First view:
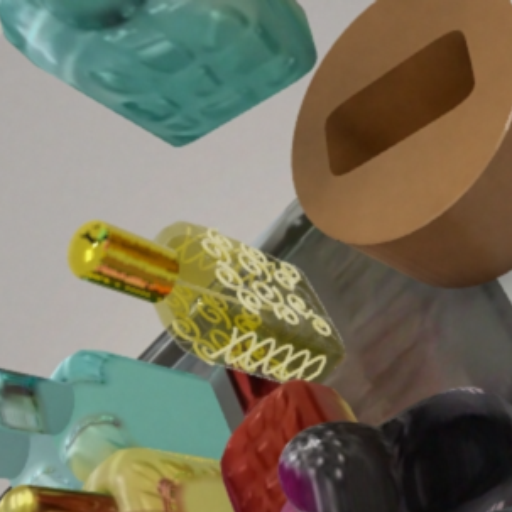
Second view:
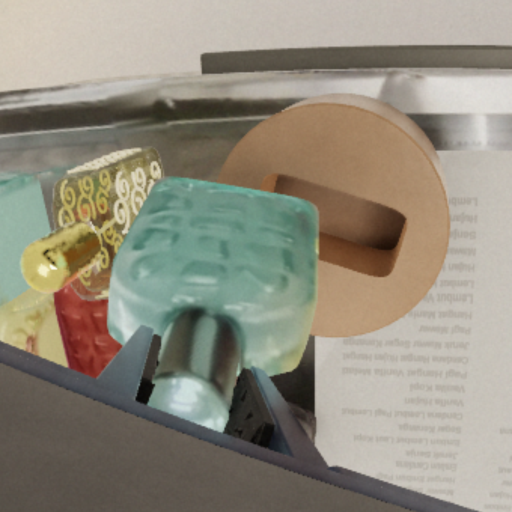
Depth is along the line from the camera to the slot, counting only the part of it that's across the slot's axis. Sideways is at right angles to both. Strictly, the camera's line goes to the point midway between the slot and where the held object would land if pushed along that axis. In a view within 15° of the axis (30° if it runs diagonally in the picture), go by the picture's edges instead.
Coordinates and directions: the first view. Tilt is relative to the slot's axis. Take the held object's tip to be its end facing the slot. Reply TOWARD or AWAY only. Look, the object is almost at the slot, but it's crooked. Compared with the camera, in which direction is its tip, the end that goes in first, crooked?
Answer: AWAY

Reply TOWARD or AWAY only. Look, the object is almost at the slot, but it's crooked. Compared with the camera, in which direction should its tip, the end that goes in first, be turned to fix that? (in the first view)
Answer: TOWARD

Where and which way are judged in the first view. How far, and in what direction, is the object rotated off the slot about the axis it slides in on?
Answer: 3.7 degrees counterclockwise

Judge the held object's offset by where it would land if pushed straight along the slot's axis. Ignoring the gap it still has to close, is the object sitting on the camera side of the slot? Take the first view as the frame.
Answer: No

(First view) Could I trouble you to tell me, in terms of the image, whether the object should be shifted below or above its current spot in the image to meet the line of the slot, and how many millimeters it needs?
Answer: Above, 22.6 mm

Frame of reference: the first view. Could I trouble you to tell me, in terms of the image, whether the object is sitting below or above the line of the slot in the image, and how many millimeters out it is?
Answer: Below, 22.6 mm
